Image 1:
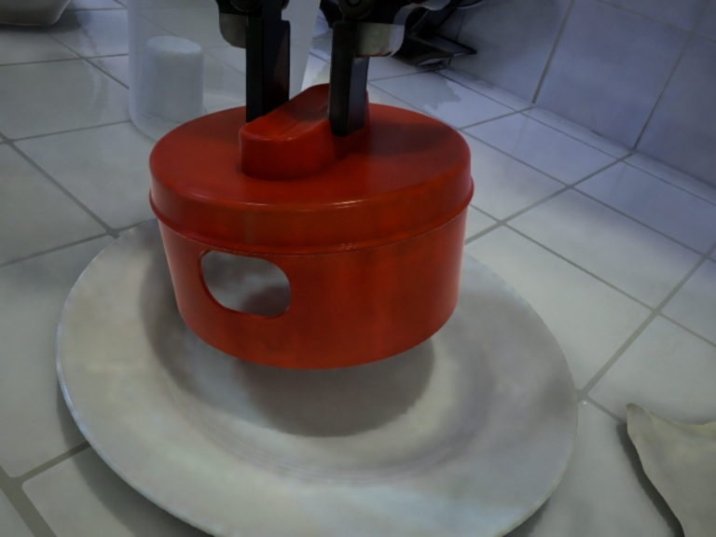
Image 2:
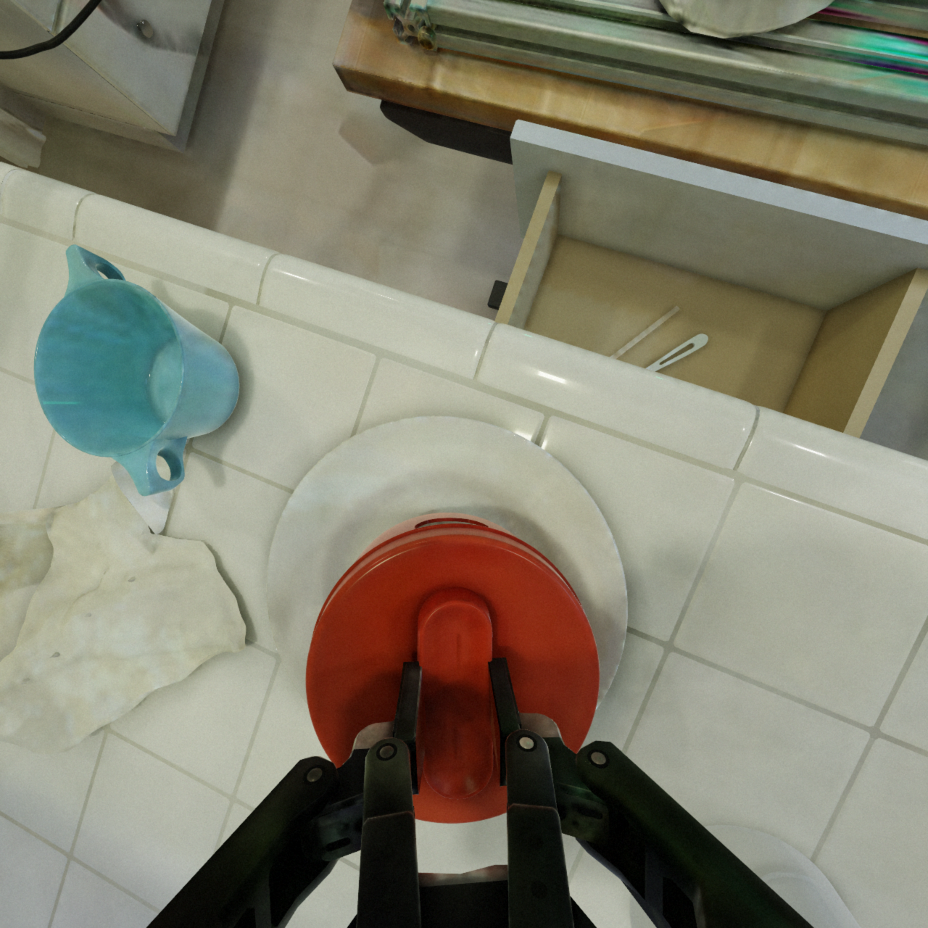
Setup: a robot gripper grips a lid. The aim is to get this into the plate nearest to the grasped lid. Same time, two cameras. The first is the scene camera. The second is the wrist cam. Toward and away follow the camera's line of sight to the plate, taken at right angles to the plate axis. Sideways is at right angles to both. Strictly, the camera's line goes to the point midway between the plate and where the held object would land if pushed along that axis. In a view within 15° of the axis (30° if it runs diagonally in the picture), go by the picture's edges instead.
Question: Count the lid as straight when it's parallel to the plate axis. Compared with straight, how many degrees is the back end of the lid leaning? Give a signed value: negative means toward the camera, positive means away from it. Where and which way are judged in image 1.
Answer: +4°

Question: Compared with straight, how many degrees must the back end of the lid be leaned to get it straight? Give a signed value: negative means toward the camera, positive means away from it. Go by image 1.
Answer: -4°

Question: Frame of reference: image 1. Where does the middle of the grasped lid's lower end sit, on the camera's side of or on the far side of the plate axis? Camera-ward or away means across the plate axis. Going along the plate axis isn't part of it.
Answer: Far side

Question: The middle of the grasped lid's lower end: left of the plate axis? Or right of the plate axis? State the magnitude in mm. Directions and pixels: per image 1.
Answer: 7.5 mm left

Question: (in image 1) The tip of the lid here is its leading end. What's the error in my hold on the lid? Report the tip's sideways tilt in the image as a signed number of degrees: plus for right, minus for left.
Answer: 14°

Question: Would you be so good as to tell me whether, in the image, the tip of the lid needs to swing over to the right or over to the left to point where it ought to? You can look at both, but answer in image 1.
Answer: It needs to swing 14° over to the left.

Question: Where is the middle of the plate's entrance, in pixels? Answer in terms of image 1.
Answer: (328, 324)

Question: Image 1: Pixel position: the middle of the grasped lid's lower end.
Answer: (320, 281)

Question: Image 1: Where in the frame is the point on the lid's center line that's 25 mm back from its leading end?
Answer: (317, 227)

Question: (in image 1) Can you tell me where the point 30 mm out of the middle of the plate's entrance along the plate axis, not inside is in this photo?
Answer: (342, 268)

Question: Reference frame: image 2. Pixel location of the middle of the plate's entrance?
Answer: (437, 599)

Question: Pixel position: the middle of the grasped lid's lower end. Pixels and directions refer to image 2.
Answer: (448, 622)

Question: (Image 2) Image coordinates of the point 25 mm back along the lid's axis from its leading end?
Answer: (450, 643)

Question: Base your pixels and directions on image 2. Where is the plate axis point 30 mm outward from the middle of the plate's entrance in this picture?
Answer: (423, 620)

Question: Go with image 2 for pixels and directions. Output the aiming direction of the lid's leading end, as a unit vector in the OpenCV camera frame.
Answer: [-0.07, -0.04, 1.00]

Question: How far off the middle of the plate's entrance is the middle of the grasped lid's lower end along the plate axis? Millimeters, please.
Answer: 14.5 mm

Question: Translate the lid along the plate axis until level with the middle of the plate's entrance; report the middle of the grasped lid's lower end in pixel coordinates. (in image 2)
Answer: (454, 612)

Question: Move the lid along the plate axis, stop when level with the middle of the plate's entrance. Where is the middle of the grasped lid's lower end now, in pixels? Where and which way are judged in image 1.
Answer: (314, 307)
